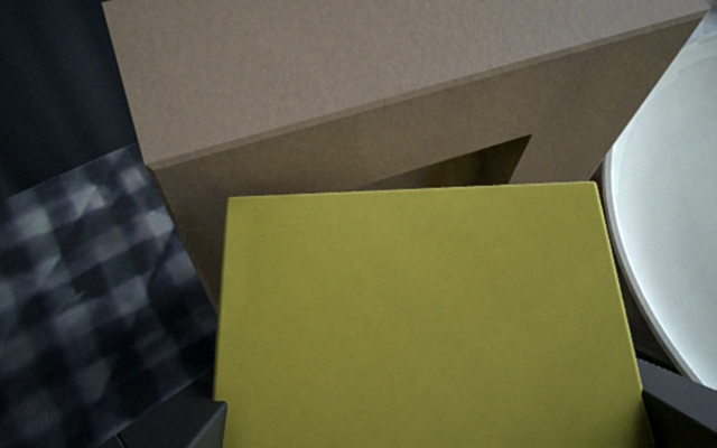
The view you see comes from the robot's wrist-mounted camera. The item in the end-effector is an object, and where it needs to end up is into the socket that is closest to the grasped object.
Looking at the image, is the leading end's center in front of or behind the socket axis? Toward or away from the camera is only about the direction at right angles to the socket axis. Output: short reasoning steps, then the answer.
Leading end at (403, 257), socket at (385, 244)
Gap along the axis ≈ 11.4 mm
Pushed straight in, it lands at (382, 211)
Its miss has a component of 31.5 px toward the viewer
Scale that way ≈ 1.81 px/mm
Offset = 31.5 / 1.81 = 17.4 mm
=> In front
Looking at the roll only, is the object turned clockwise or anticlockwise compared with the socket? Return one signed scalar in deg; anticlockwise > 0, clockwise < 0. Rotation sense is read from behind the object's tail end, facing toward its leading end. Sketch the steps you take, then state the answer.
Across its leading end, its midline runs from (259, 263) to (548, 251)
Matched to the socket, that would run from (257, 258) to (544, 256)
So it's rolled about 5° anticlockwise
=> 5
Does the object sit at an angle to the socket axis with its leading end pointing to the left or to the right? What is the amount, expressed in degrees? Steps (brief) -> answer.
Leading end at (403, 257)
30 mm back along its center line: (414, 411)
If it were straight, that would be at (468, 399)
The difference has a component of 54.7 px to the left
At about 5.53 px/mm, that's 54.7 / 5.53 = 9.9 mm
Its tail end leans asin(9.9 / 30) = 19° that way, so its leading end points to the right
=> Right, 19°
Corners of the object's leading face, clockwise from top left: (224, 195), (596, 179), (517, 296), (281, 306)
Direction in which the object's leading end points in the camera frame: [-0.03, -0.91, 0.42]
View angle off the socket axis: 68°
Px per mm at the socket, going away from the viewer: 1.6
